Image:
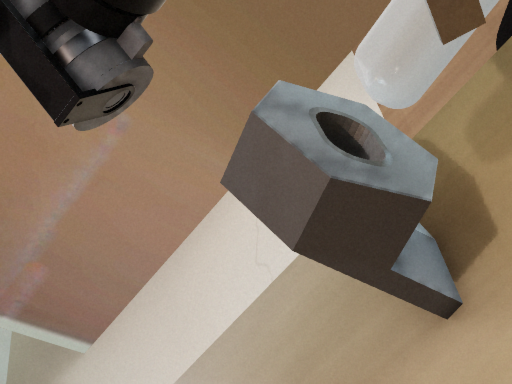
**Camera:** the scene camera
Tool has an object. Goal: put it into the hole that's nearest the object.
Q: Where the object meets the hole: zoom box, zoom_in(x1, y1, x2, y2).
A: zoom_in(240, 30, 480, 270)
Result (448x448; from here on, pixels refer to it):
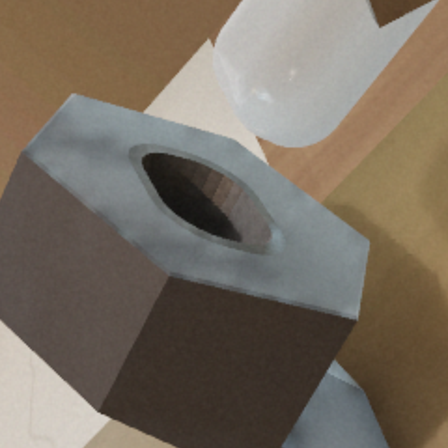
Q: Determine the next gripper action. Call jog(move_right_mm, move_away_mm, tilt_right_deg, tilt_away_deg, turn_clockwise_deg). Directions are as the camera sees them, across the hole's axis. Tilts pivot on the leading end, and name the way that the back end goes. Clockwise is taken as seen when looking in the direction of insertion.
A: jog(-0.1, 0.1, -10, 1, 0)
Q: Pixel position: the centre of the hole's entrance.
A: (206,197)
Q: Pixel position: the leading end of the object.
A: (248,116)
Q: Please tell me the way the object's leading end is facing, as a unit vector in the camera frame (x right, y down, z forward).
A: [-0.52, 0.71, 0.48]
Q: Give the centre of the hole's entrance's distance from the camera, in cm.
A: 32.5 cm
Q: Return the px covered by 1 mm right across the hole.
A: 4.6
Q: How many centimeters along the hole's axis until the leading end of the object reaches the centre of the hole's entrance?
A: 2.1 cm
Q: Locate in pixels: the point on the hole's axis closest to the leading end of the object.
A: (248,115)
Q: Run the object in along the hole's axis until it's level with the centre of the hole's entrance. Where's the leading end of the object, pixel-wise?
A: (206,197)
